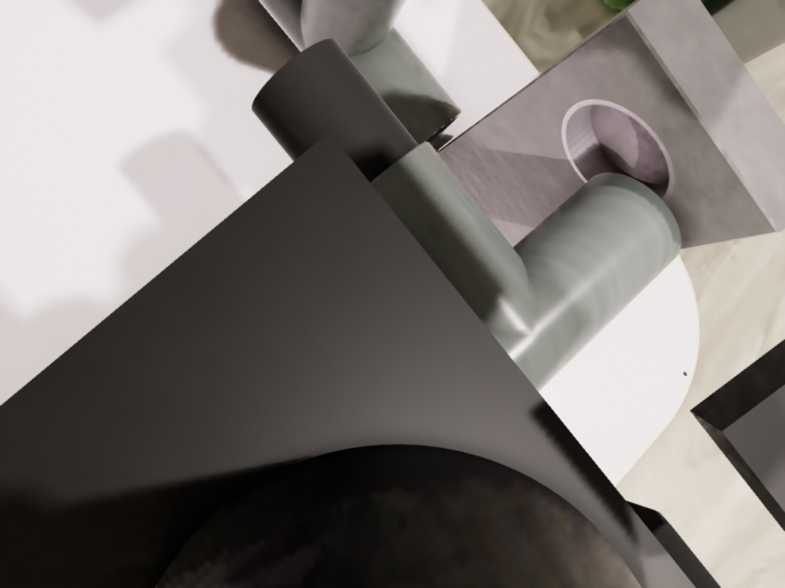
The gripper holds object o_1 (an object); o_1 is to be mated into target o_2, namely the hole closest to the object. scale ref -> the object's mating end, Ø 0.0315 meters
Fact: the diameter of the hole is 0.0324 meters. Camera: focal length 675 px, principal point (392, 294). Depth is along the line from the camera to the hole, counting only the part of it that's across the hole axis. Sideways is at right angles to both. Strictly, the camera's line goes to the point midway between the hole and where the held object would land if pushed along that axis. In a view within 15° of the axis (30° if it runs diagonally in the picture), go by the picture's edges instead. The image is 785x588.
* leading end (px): (631, 218)
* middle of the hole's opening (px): (614, 157)
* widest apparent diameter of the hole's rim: 123 px
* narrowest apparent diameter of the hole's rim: 78 px
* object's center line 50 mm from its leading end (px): (506, 334)
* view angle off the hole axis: 53.6 deg
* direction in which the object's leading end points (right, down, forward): [0.73, -0.63, 0.26]
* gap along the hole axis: 2.3 mm
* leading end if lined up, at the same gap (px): (609, 162)
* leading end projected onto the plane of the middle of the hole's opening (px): (636, 213)
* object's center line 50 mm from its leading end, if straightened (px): (509, 336)

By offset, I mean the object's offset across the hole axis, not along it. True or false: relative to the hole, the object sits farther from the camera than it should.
True

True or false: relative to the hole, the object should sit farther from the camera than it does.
False

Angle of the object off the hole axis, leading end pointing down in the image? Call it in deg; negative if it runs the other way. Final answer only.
+0.9

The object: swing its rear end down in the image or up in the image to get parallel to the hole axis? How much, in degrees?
down, 0.9 deg
